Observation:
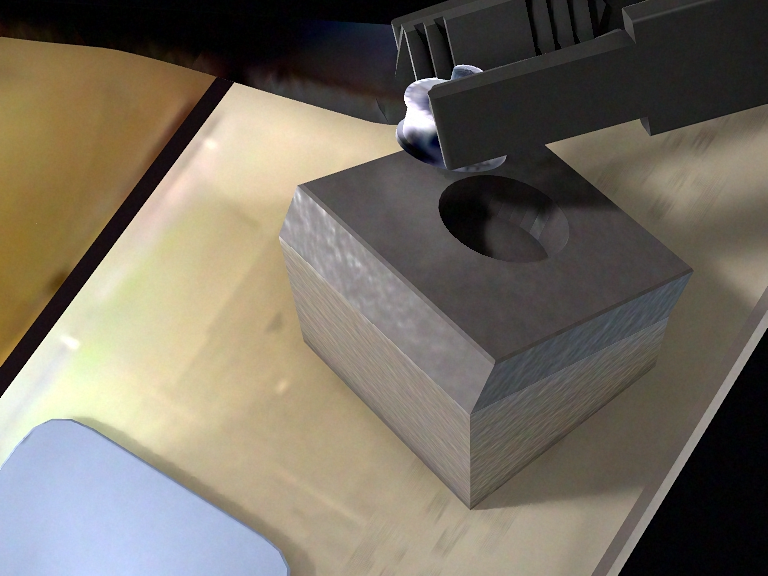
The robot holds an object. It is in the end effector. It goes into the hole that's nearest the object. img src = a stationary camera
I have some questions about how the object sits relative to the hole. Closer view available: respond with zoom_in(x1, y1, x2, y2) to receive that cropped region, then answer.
zoom_in(260, 0, 670, 410)
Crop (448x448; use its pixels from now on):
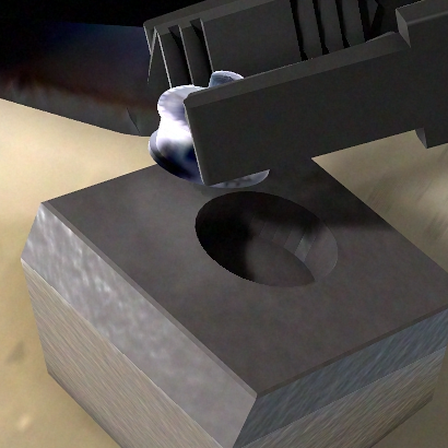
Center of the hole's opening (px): (267, 238)
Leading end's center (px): (209, 157)
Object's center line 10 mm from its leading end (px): (224, 107)
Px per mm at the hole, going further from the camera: 3.1
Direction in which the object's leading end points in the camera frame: [-0.26, 0.83, 0.49]
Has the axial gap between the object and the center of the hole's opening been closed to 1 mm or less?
No
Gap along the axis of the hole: 6 mm
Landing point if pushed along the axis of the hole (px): (197, 185)
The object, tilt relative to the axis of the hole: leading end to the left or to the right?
Right
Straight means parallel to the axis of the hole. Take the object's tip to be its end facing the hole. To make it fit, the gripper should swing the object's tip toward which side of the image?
Left
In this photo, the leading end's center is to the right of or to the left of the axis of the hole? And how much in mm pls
Left, 15 mm
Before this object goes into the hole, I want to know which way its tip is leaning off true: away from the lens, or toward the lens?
Toward the lens
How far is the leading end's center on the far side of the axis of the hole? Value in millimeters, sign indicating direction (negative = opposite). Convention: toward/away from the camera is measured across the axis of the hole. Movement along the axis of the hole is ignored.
6
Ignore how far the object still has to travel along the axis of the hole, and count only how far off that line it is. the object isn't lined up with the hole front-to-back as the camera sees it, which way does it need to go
forward, toward the camera
